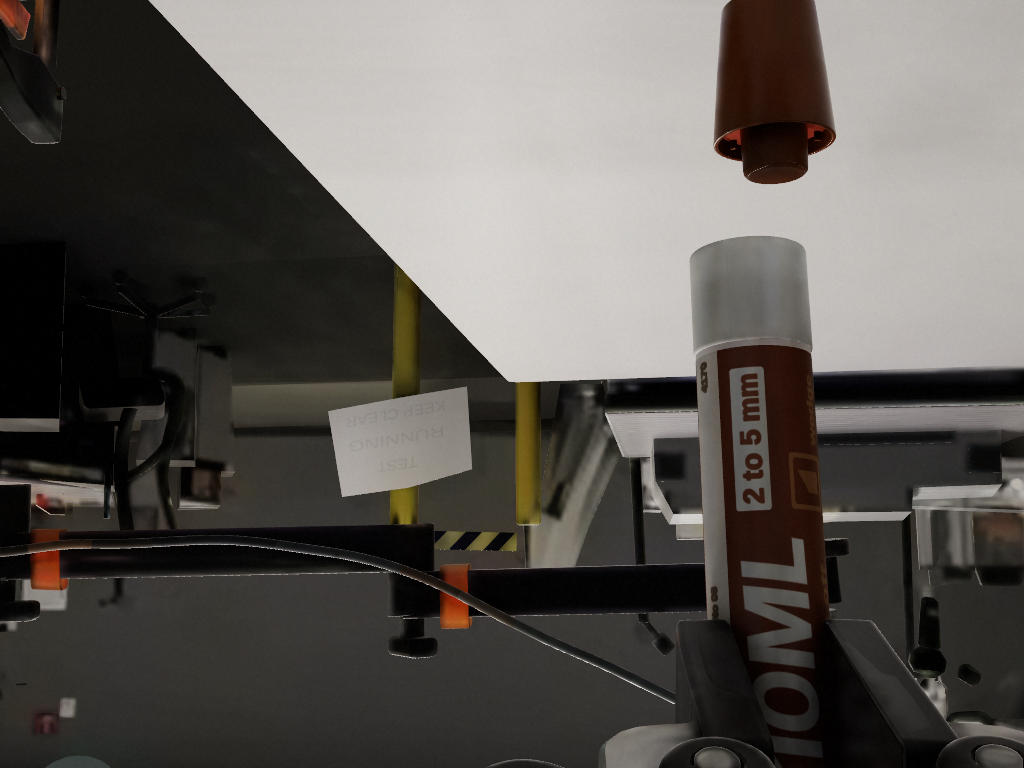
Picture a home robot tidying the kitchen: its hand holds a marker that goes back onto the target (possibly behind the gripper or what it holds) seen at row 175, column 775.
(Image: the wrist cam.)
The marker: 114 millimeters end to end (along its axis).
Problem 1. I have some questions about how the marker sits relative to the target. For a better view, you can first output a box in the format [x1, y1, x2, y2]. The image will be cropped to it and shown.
[624, 120, 1024, 520]
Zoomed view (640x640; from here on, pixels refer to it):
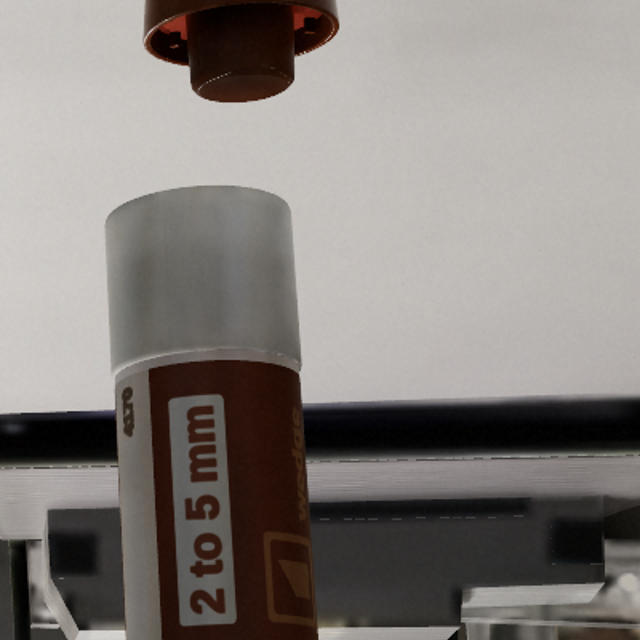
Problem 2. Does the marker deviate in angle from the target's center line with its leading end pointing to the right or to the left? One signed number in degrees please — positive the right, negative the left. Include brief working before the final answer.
Leading end at (196, 216)
30 mm back along its center line: (214, 520)
If it were straight, that would be at (210, 524)
The difference has a component of 4.7 px to the right
At about 10.87 px/mm, that's 4.7 / 10.87 = 0.4 mm
Its rear end leans asin(0.4 / 30) = 1° that way, so its leading end points to the left
Answer: -1
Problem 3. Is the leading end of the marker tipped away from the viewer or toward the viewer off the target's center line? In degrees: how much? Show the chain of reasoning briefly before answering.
Leading end at (196, 216)
30 mm back along its center line: (214, 520)
If it were straight, that would be at (210, 524)
The difference has a component of 2.8 px toward the viewer
At about 1.02 px/mm, that's 2.8 / 1.02 = 2.7 mm
Its rear end leans asin(2.7 / 30) = 5° that way, so its leading end points away from the viewer
Answer: 5° away
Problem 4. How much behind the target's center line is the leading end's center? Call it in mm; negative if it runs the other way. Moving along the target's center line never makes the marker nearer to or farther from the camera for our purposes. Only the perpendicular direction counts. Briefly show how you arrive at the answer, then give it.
Leading end at (196, 216), target at (242, 89)
Gap along the axis ≈ 13.1 mm
Pushed straight on, it lands at (191, 87)
Its miss has a component of 5.7 px toward the viewer
Scale that way ≈ 3.23 px/mm
Offset = 5.7 / 3.23 = 1.8 mm
Answer: -1.8
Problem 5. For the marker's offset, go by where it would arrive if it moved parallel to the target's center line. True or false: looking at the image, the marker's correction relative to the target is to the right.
True
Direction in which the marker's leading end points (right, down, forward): [-0.01, -0.97, 0.24]
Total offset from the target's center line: 5.2 mm
